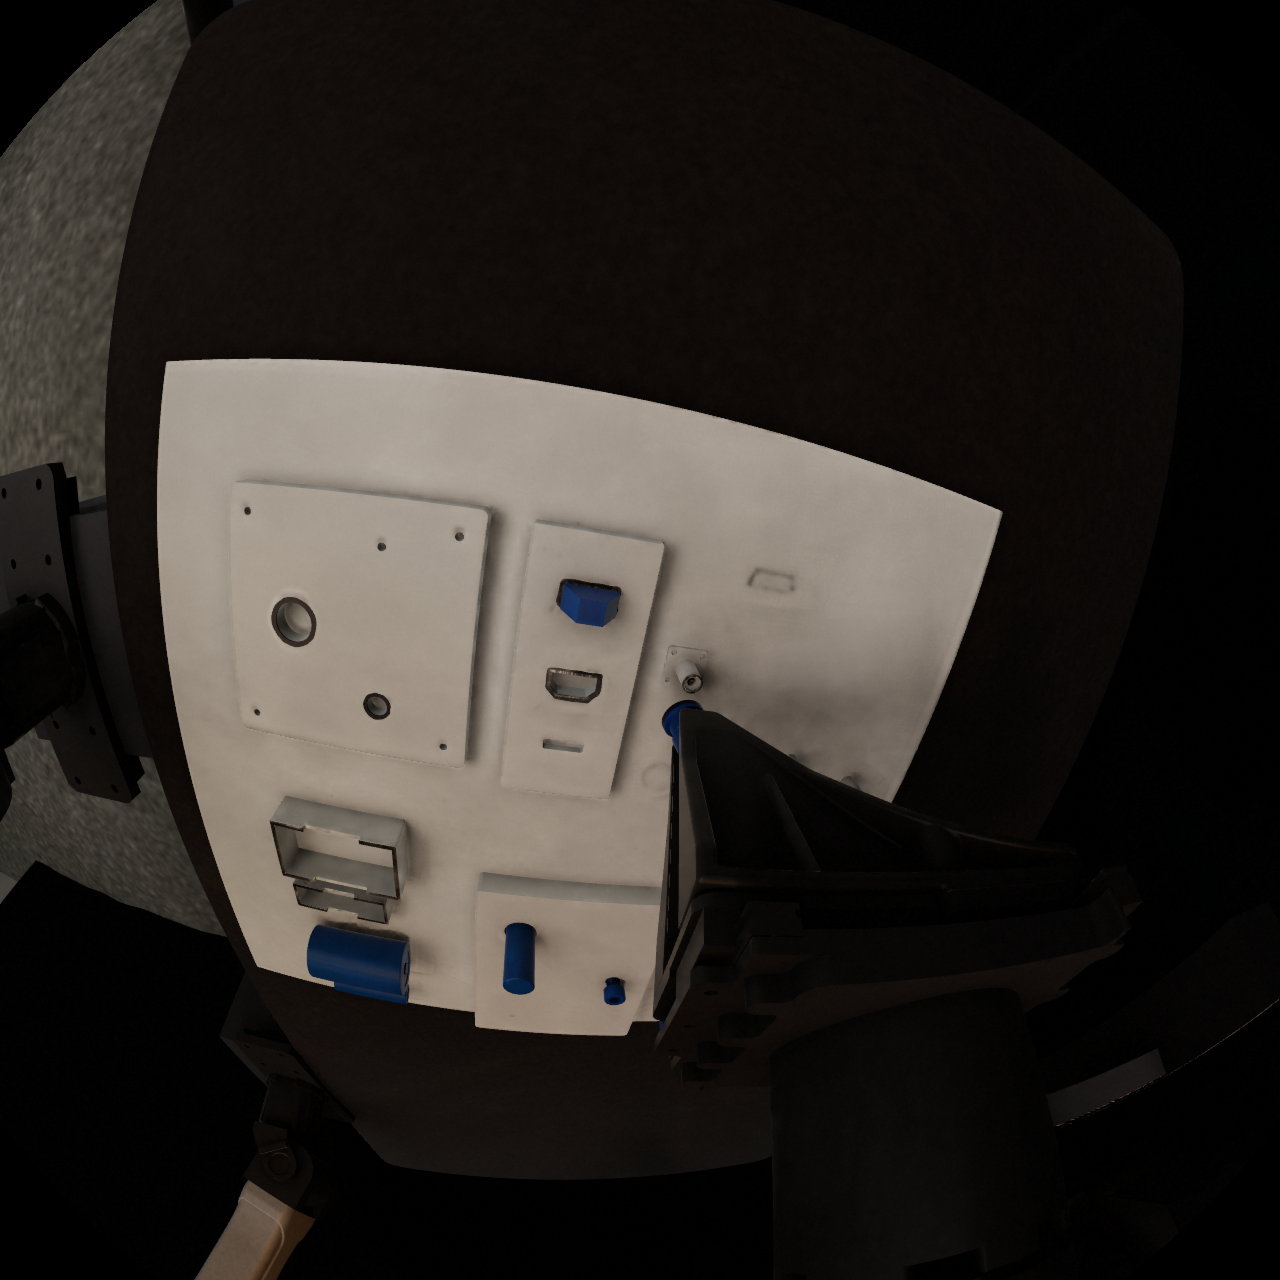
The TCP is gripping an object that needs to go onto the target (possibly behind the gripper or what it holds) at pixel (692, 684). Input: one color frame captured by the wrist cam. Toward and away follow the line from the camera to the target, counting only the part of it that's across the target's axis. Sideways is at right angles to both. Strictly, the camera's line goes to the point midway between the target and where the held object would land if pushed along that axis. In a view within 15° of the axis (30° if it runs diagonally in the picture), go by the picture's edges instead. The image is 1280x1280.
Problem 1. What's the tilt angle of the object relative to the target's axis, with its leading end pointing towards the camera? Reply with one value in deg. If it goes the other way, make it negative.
14.9
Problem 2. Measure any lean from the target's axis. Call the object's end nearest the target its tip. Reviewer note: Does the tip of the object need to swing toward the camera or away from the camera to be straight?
The tip needs to swing 14.9° away from the camera.
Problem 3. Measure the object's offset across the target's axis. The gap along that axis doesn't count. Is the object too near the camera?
Yes
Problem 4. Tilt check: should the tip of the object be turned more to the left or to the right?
right
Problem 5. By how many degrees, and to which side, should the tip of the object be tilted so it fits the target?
5.2° to the right
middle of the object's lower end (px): (681, 716)
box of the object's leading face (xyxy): [661, 698, 702, 732]
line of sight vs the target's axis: 29.3°
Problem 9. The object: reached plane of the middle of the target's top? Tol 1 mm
no
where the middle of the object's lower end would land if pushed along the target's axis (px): (664, 671)
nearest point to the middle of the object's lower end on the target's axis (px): (713, 729)
